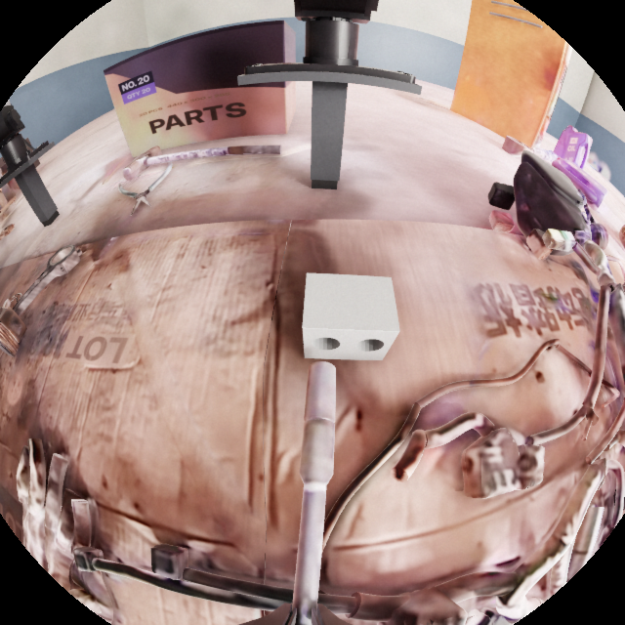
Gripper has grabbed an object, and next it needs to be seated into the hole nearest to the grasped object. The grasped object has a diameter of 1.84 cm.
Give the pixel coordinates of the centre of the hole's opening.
(325, 344)
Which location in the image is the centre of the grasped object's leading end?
(322, 368)
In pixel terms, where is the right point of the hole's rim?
(340, 344)
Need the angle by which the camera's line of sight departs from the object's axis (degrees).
58°
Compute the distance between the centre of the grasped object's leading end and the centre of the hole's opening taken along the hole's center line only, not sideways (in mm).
16.0 mm
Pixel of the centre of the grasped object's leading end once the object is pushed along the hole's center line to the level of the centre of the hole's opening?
(322, 346)
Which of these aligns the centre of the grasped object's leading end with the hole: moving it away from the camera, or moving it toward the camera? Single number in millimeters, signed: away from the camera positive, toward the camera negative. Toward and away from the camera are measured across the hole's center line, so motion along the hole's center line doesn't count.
-4.5
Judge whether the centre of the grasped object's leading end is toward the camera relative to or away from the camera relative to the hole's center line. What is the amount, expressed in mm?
Away, 4.5 mm
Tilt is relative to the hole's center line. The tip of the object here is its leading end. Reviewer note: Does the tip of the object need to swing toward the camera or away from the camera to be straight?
The tip needs to swing 11° toward the camera.
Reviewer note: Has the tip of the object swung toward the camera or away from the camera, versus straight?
The tip has swung 11° away from the camera.
